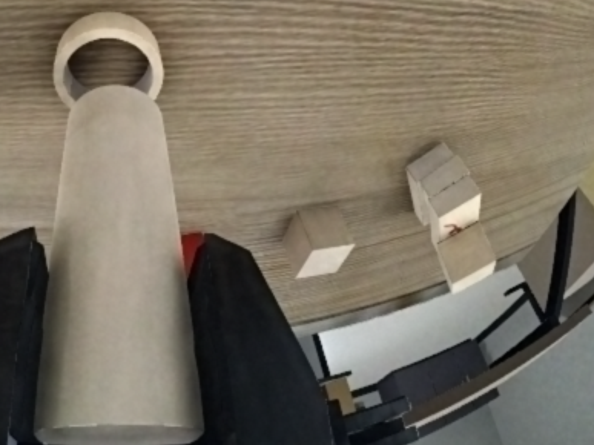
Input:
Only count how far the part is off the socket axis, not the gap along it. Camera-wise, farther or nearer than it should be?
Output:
Nearer
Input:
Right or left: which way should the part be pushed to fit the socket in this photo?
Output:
It should be pushed to the left.
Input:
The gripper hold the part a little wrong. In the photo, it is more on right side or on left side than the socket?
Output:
Right side
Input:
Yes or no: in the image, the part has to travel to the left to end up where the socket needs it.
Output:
Yes
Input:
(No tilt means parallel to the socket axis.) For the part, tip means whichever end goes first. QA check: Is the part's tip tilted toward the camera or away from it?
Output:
The tip is tilted 2° away from the camera.
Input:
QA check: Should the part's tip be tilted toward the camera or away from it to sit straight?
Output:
The tip should be tilted 2° toward the camera.
